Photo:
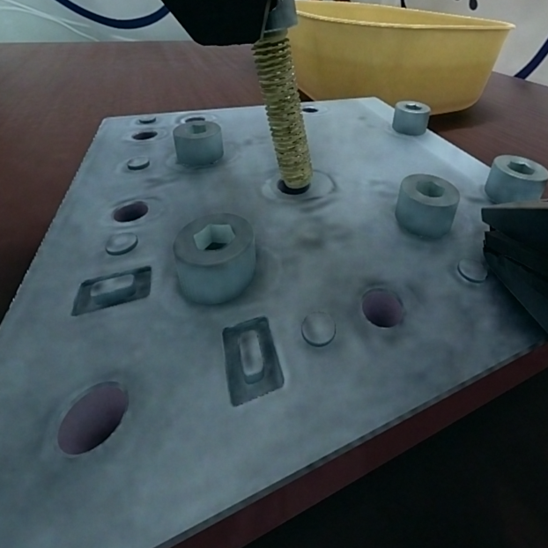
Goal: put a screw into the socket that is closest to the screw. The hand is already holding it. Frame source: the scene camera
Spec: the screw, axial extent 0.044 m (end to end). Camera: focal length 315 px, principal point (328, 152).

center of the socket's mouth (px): (293, 184)
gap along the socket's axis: 2 mm
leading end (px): (299, 182)
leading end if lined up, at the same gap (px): (293, 176)

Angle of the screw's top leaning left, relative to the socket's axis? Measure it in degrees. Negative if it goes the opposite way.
11

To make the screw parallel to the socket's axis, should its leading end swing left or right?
left
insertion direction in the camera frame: [-0.06, 0.88, 0.47]

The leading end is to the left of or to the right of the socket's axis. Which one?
right
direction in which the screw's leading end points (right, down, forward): [0.13, 0.88, 0.45]
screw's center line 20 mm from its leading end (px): (283, 104)
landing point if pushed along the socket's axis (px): (298, 190)

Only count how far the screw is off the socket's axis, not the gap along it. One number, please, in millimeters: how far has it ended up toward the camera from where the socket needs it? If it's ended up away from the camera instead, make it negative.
+2 mm

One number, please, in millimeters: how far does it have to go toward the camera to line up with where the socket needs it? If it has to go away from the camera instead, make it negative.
-2 mm

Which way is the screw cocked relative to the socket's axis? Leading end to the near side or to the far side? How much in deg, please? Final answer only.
near side, 1 degree

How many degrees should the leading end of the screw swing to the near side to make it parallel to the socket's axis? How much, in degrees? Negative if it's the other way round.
-1
